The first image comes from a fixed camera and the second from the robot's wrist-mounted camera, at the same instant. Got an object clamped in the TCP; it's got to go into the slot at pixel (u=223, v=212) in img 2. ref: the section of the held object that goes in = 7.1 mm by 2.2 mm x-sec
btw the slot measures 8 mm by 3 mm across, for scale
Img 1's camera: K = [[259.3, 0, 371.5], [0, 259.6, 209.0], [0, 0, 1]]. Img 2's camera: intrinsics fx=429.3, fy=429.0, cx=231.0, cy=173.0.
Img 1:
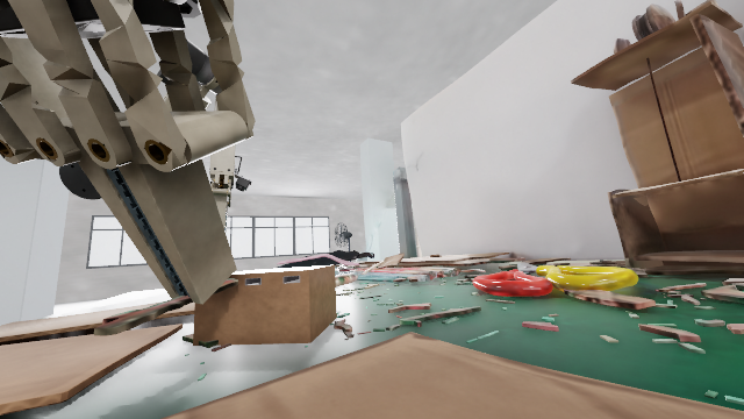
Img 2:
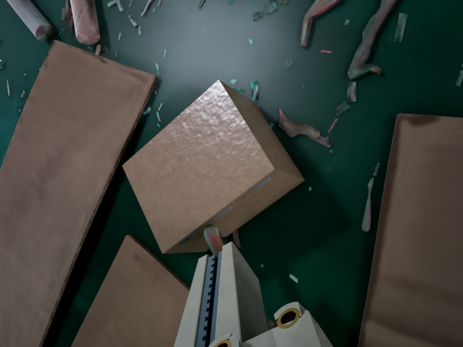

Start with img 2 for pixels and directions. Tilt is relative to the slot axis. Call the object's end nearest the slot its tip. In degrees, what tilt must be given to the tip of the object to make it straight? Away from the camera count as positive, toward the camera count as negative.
+8°
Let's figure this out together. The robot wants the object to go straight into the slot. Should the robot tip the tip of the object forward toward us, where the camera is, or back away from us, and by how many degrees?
Back away from us, 8 degrees.
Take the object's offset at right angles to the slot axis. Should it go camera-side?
Yes.
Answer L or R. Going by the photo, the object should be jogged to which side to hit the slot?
R
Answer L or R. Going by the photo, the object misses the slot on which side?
L
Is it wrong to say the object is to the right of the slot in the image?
Yes
